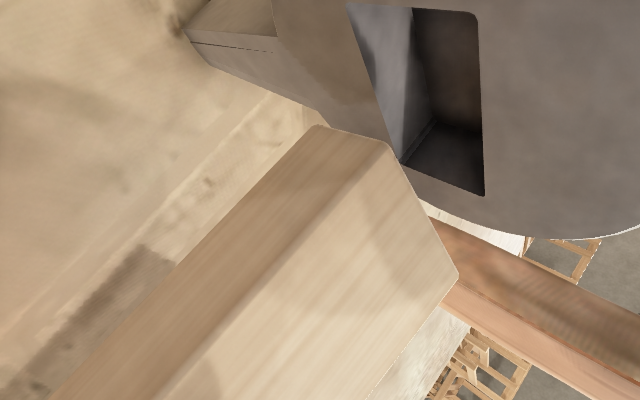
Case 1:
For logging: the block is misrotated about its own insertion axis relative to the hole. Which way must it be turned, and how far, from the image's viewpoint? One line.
clockwise 12.9 degrees
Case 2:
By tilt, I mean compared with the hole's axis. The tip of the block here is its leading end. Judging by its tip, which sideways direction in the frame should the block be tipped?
Left
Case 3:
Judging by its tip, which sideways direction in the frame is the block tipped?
Right
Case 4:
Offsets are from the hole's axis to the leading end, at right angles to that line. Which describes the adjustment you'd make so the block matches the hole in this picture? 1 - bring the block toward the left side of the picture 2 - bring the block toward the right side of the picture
1
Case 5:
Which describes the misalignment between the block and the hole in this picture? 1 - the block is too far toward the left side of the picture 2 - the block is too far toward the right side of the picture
2
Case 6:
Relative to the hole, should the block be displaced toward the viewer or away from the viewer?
Toward the viewer
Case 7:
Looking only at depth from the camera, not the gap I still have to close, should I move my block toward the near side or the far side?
Toward the near side.
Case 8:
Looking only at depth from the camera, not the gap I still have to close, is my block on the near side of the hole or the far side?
It's on the far side.
